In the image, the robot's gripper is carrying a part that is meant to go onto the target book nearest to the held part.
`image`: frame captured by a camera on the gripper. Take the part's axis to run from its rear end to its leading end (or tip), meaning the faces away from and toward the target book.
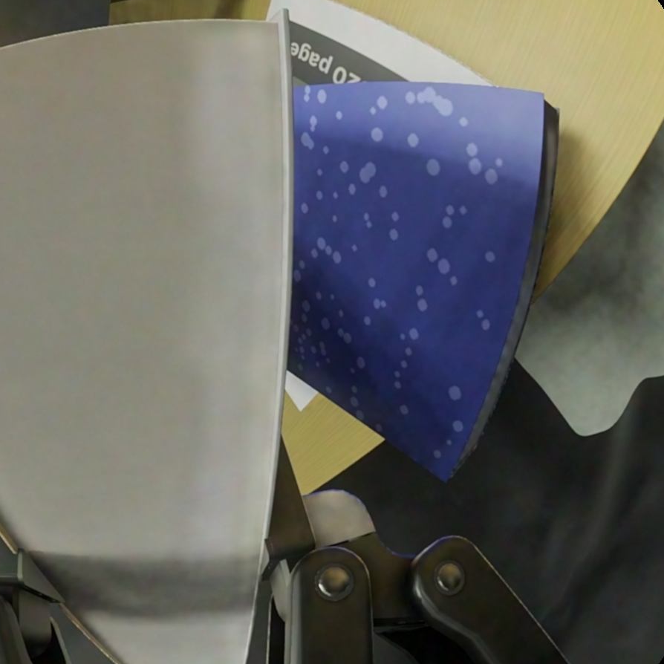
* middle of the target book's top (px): [288, 244]
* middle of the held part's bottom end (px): [195, 304]
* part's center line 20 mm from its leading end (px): [151, 308]
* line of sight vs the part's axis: 86 deg
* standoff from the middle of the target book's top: 63 mm
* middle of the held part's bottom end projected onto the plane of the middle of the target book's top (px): [296, 271]
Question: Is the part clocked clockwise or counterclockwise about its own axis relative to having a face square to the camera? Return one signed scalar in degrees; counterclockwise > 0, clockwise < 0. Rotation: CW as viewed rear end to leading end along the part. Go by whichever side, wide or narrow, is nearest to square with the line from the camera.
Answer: -24
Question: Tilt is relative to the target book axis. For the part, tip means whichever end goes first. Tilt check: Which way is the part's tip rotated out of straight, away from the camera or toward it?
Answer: The tip is rotated 22° toward the camera.
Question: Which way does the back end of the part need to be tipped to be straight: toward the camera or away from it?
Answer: The back end needs to be tipped toward the camera.
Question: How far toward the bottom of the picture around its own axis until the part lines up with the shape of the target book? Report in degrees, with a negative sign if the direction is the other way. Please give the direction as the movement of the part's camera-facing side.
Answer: +1
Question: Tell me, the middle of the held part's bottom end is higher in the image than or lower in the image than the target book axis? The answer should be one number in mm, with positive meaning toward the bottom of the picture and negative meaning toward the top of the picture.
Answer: +15
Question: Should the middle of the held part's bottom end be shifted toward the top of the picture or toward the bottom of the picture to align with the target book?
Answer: up
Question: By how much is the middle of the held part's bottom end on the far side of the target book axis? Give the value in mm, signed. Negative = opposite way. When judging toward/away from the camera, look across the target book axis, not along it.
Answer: +1
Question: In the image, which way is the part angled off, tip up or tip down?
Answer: Tip down
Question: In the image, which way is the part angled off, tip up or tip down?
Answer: Tip down
